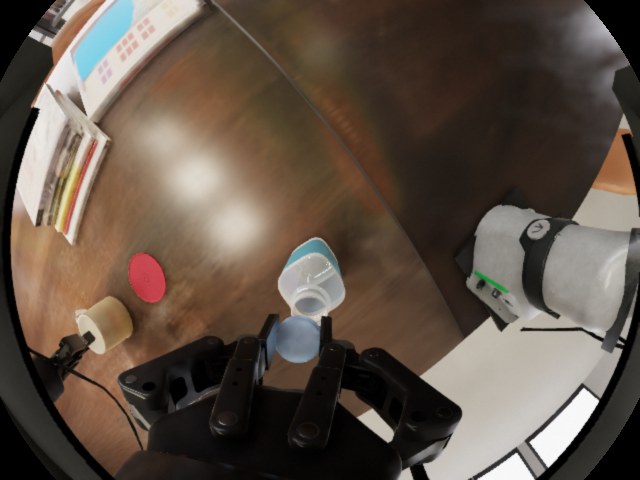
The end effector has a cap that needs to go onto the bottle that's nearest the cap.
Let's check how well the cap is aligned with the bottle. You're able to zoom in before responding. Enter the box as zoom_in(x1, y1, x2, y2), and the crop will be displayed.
zoom_in(250, 280, 350, 380)
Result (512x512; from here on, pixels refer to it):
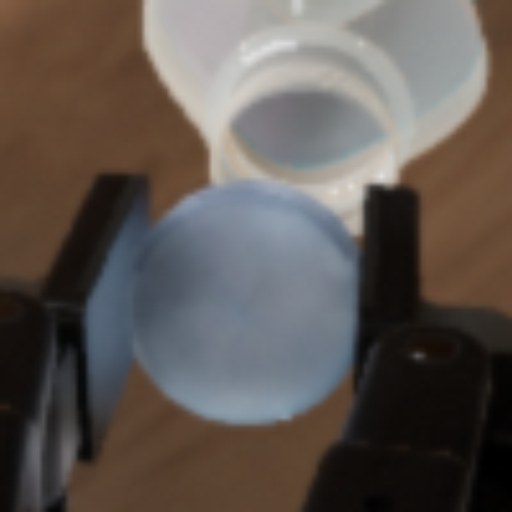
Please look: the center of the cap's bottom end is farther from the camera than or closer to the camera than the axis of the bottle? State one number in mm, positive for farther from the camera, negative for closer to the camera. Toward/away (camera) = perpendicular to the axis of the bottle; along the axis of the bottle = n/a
+12.6
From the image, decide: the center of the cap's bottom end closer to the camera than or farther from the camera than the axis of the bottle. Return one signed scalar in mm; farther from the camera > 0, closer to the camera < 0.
+12.6
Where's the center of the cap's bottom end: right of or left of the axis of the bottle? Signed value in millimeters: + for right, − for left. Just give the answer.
-4.9
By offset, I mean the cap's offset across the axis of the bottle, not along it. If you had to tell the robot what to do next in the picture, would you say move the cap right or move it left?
I'd say move it right.
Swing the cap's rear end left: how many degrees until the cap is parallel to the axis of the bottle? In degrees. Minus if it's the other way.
-2.7
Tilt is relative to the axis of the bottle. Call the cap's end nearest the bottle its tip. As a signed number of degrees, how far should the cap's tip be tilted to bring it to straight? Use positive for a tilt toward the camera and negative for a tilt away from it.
+22.3°
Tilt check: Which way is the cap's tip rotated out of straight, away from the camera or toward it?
The tip is rotated 22.3° away from the camera.
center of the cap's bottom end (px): (253, 290)
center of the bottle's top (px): (304, 169)
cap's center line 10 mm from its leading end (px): (246, 303)
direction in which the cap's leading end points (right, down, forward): [0.00, 0.22, 0.97]
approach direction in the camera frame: [0.00, -0.17, 0.99]
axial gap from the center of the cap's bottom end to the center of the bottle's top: 13.6 mm
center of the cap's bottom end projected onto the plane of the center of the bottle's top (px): (260, 241)
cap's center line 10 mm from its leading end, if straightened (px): (247, 331)
